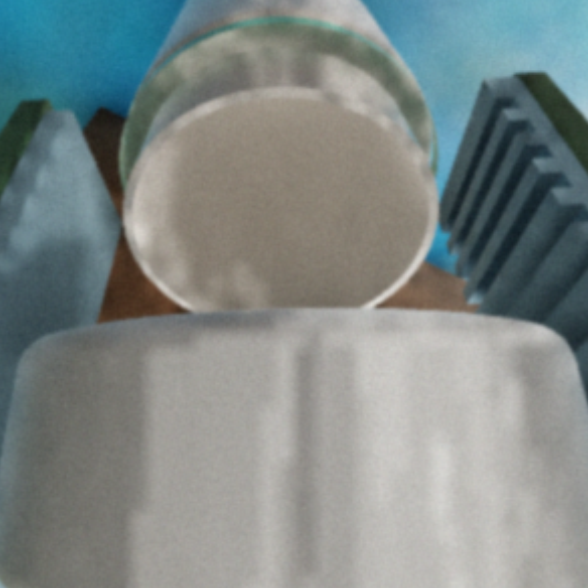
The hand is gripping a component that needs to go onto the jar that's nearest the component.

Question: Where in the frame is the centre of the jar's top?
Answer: (279, 234)

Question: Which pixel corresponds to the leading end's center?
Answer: (285, 350)

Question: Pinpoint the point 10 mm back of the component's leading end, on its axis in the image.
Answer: (289, 456)

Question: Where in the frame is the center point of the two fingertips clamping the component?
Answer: (278, 164)

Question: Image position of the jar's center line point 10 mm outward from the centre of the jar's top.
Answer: (281, 288)

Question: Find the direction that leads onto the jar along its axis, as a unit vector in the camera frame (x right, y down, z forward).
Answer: [0.02, -0.61, 0.79]

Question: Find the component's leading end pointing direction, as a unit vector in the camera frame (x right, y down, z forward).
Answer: [-0.01, -0.92, 0.39]

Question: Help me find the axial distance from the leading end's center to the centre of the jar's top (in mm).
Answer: 18

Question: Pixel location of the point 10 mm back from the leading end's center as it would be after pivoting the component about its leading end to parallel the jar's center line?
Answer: (289, 446)

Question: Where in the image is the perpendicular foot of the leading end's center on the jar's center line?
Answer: (283, 348)

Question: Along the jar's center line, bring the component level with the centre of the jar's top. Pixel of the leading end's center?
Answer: (280, 236)

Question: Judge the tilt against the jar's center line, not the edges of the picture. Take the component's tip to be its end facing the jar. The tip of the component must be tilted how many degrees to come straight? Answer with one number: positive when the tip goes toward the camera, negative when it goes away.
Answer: -29°

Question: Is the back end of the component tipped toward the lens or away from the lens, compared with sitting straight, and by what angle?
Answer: Away from the lens, 29°
